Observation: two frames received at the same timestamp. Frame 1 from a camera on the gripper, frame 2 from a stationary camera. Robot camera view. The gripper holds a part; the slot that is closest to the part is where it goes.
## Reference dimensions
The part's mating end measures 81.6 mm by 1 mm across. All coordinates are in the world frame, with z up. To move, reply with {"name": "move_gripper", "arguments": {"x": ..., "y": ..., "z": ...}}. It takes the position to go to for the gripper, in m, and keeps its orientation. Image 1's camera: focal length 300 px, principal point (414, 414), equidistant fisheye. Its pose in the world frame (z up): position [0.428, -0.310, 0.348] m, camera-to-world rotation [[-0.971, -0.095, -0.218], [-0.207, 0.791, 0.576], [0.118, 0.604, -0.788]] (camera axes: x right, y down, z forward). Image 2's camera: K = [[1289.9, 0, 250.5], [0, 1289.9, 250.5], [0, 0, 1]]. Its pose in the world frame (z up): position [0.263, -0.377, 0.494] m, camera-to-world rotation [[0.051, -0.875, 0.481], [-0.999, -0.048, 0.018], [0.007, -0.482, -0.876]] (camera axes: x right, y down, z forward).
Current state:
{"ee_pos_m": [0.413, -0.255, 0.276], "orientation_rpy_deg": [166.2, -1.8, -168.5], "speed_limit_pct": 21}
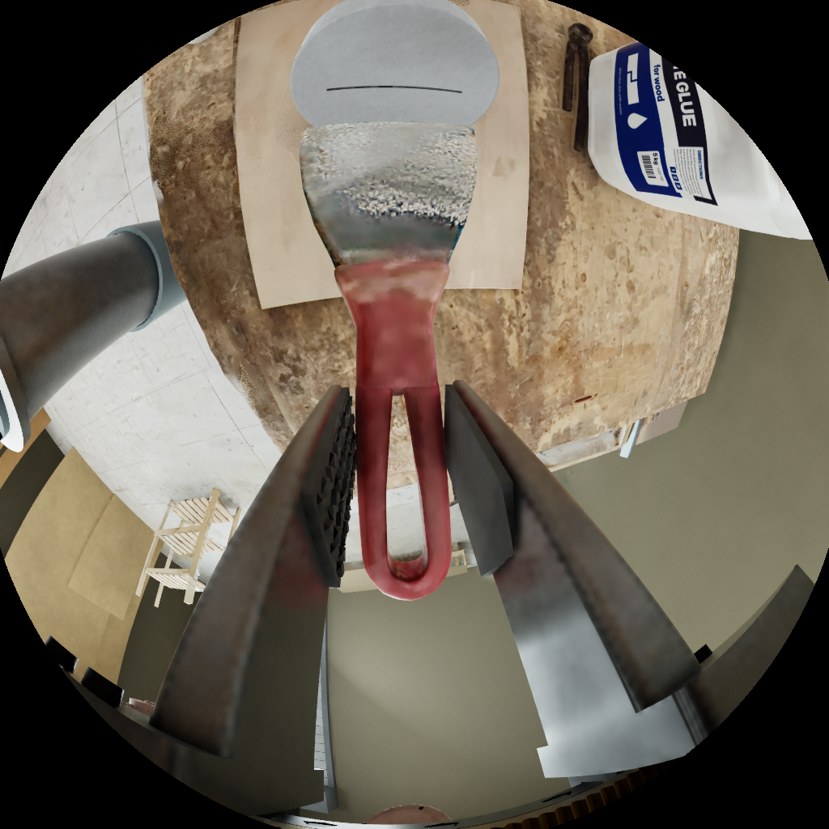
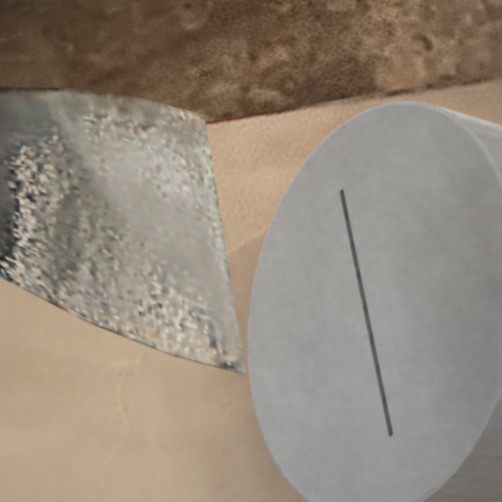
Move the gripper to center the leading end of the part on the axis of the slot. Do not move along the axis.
{"name": "move_gripper", "arguments": {"x": 0.407, "y": -0.249, "z": 0.265}}
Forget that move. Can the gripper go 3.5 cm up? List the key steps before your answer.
Now at [0.413, -0.255, 0.276]
Move by [0.000, 0.000, 0.035]
x: 0.413 + 0.000 = 0.413
y: -0.255 + 0.000 = -0.255
z: 0.276 + 0.035 = 0.311
So: {"name": "move_gripper", "arguments": {"x": 0.413, "y": -0.255, "z": 0.311}}
